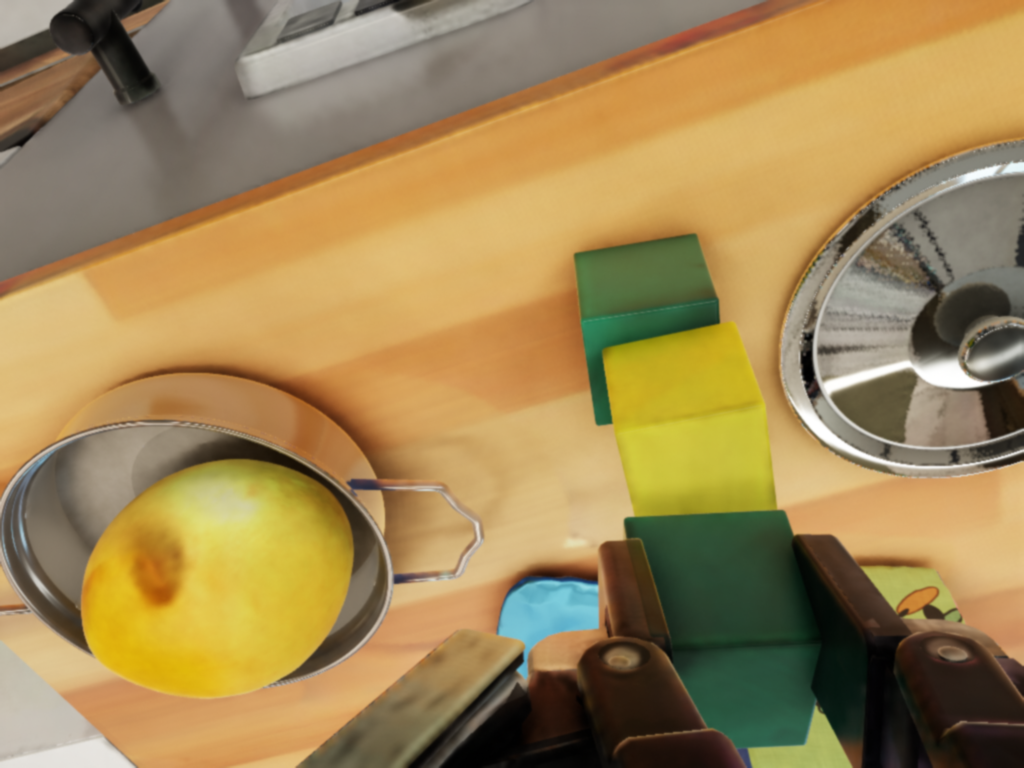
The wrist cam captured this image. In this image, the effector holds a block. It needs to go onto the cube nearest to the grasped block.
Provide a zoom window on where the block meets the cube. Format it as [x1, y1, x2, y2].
[400, 228, 940, 768]
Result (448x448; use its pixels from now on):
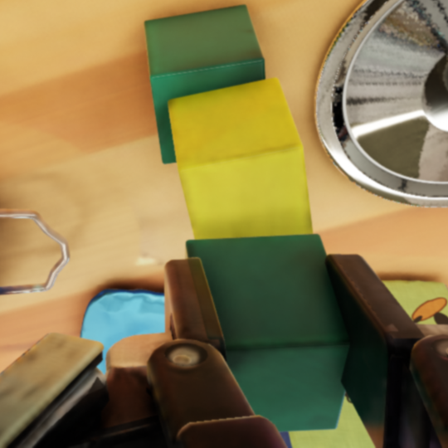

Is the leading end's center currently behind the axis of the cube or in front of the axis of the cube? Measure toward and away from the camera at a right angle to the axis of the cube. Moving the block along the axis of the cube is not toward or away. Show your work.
Leading end at x=247, y=281, cube at x=249, y=207
Gap along the axis ≈ 16.2 mm
Pushed straight on, it lands at x=236, y=230
Its miss has a component of 20.3 px away from the viewer
Scale that way ≈ 3.01 px/mm
Offset = 20.3 / 3.01 = 6.7 mm
Final answer: Behind

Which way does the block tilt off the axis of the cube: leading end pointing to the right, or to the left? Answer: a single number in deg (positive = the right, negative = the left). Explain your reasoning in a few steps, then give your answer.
Leading end at x=247, y=281
20 mm back along its center line: x=264, y=354
If it were straight, that would be at x=263, y=353
The difference has a component of 0.9 px to the right
At about 4.9 px/mm, that's 0.9 / 4.9 = 0.2 mm
Its tail end leans asin(0.2 / 20) = 1° that way, so its leading end points to the left
Final answer: -1

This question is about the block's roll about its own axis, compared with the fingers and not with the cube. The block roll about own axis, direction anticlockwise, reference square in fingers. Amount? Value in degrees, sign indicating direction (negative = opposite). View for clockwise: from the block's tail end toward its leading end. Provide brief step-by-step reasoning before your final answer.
Across its leading end, its midline runs from x=183, y=284 to x=312, y=277
Square in the fingers, that would run from x=183, y=283 to x=312, y=278
So it's rolled about 1° anticlockwise
Final answer: 1

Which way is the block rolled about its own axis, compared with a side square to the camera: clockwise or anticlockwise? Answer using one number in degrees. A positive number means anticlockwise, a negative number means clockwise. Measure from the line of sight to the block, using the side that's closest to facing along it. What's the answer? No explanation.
-13

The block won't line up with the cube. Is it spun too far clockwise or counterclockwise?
It's spun 10° too far clockwise.
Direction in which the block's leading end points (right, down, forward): [-0.02, -0.60, 0.80]
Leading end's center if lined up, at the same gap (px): x=261, y=257
